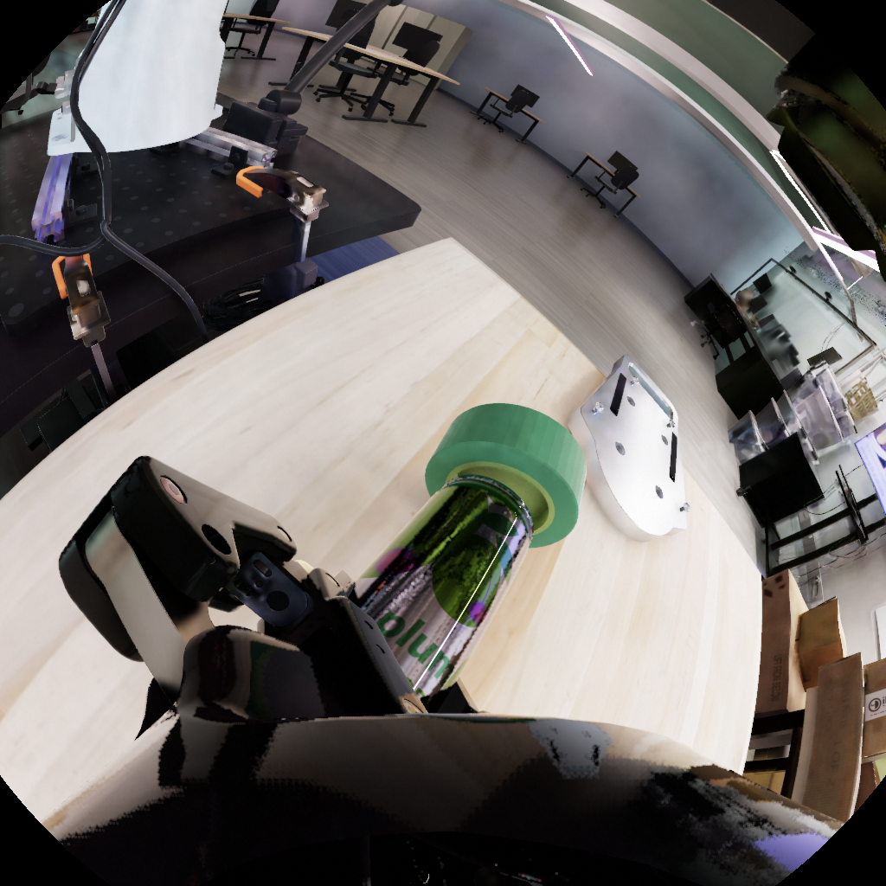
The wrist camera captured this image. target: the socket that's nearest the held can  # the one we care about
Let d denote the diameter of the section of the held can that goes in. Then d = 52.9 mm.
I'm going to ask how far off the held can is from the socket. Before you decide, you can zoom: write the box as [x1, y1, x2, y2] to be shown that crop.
[350, 410, 760, 820]
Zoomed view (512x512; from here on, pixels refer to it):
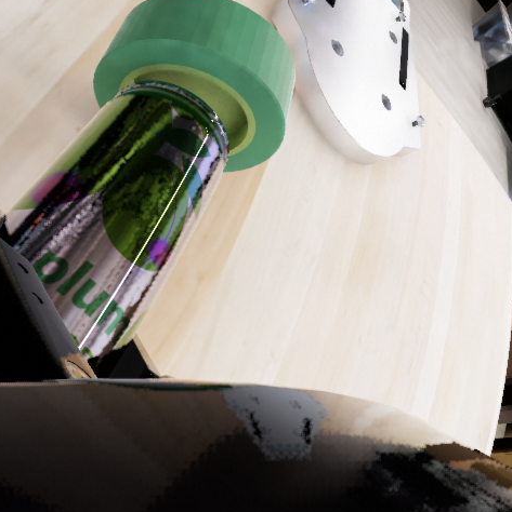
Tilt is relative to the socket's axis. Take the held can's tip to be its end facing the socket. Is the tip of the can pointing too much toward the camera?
No
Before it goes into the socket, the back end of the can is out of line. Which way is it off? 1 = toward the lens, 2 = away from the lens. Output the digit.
1
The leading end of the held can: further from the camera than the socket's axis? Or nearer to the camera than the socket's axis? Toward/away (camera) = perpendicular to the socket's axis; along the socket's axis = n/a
Nearer
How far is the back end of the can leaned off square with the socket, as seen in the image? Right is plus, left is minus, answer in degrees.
-8°
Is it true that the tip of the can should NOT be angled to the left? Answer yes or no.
no
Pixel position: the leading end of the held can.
(167,134)
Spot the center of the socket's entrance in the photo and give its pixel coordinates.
(185,116)
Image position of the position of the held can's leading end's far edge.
(150,172)
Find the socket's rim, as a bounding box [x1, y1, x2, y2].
[125, 69, 248, 154]
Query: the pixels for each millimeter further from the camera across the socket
1.4
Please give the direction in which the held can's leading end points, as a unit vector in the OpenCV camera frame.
[0.48, -0.46, 0.75]
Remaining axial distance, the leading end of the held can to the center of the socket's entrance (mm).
15 mm
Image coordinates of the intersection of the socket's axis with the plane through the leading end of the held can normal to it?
(173,144)
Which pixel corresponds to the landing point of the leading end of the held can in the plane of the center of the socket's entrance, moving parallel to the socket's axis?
(179,106)
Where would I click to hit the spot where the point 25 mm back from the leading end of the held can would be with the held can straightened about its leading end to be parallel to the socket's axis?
(145,187)
